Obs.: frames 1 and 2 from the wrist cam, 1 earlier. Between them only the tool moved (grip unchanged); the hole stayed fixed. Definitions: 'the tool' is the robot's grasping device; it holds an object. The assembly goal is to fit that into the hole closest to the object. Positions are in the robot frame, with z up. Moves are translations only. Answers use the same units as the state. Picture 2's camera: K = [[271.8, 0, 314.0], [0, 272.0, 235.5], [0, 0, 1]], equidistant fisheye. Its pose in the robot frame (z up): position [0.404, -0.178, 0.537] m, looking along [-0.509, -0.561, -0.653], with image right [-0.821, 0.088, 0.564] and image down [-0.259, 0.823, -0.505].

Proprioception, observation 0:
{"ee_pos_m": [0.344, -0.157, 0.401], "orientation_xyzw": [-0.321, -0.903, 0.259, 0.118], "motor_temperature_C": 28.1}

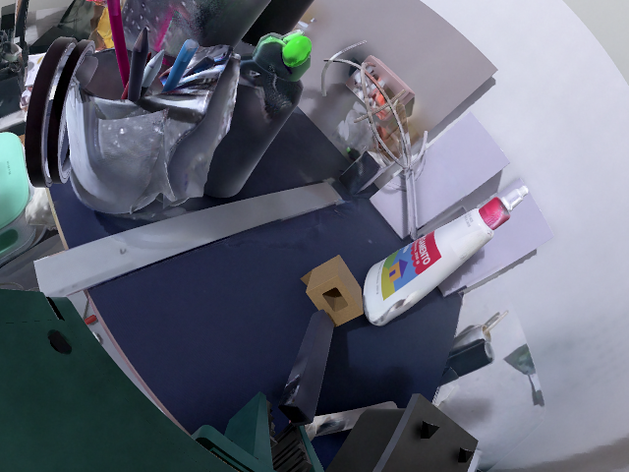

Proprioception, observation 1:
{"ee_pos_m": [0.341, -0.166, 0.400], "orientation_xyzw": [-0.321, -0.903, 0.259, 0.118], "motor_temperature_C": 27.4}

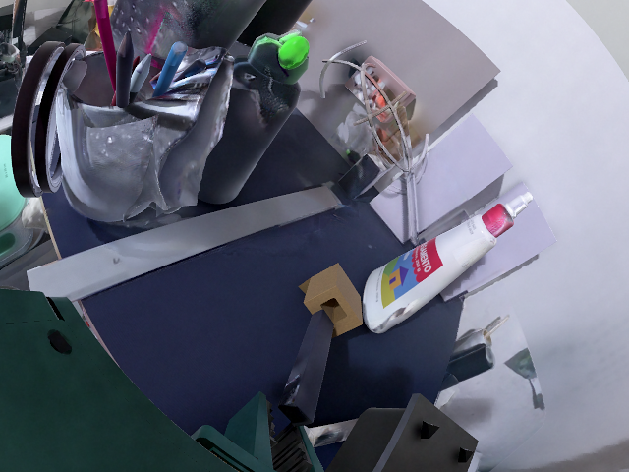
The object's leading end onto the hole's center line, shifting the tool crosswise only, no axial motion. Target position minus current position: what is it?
[-0.003, -0.003, 0.009]
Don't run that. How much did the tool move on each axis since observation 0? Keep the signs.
[-0.003, -0.009, -0.001]
